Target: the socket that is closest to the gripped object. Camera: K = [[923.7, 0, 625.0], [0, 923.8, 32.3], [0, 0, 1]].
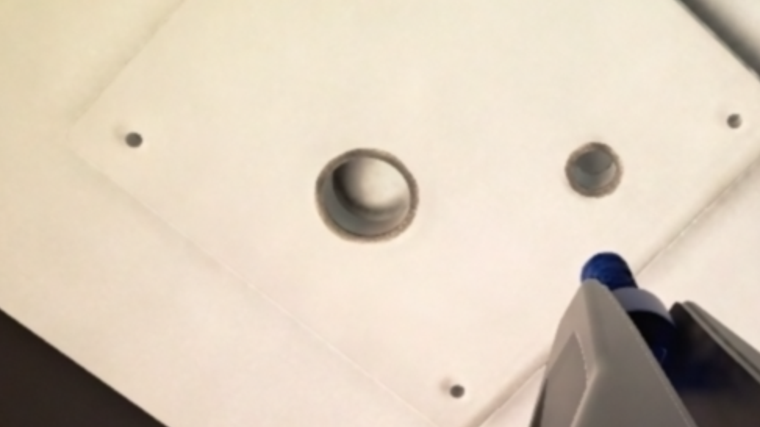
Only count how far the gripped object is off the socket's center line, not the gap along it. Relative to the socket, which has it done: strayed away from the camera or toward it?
toward
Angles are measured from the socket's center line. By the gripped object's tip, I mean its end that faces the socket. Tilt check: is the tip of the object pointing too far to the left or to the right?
left
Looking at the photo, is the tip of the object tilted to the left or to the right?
To the left.
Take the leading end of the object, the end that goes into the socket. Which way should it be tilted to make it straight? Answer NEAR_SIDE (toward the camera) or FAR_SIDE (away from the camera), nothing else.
NEAR_SIDE
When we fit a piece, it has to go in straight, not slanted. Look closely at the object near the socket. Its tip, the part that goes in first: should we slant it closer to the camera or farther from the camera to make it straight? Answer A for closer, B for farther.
A
